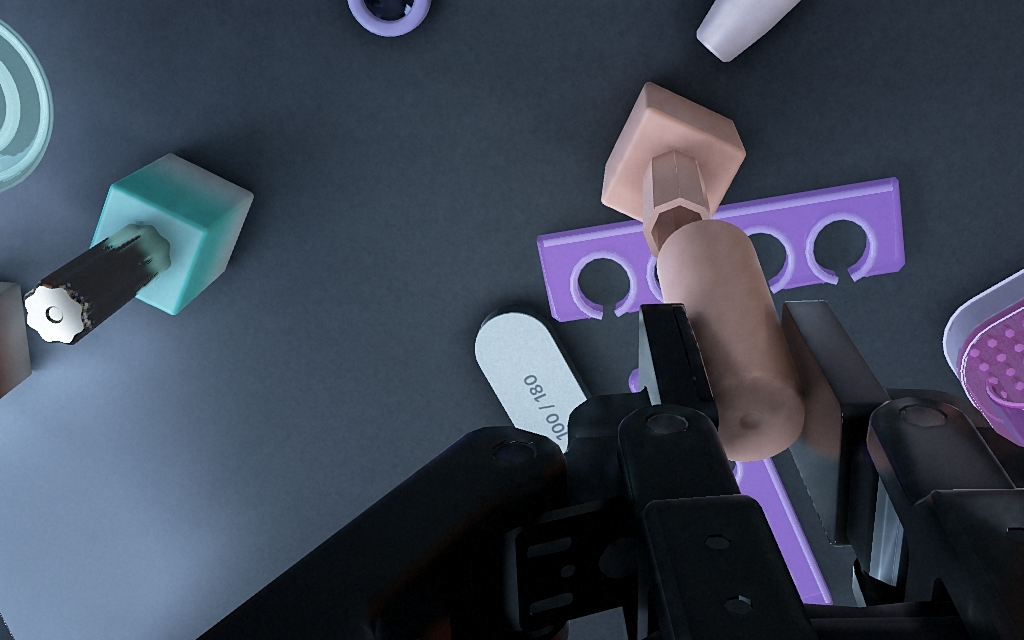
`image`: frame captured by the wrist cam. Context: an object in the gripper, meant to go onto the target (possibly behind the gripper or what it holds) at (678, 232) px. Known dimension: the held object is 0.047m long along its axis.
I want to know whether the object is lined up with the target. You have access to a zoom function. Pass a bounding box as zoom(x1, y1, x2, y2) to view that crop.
zoom(550, 140, 850, 440)
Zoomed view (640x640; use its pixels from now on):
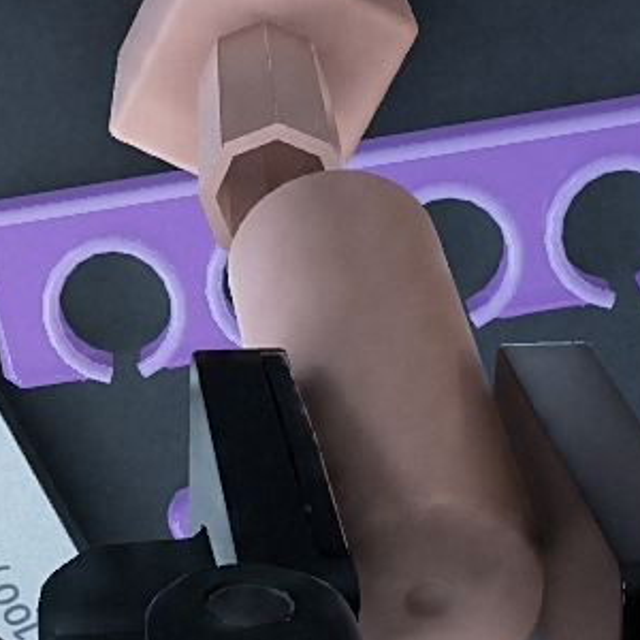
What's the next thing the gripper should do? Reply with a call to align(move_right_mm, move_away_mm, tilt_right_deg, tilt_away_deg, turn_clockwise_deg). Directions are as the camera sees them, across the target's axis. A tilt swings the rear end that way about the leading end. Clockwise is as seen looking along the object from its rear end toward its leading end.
align(-4.1, -2.6, -3, -12, 0)
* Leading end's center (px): (333, 263)
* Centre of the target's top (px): (275, 197)
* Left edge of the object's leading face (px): (228, 282)
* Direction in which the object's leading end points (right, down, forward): [0.01, -0.53, 0.85]
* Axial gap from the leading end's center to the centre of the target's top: 1.36 cm
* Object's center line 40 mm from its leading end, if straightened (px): (365, 443)
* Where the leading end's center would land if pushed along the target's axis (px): (324, 216)
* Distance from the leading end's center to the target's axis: 0.49 cm
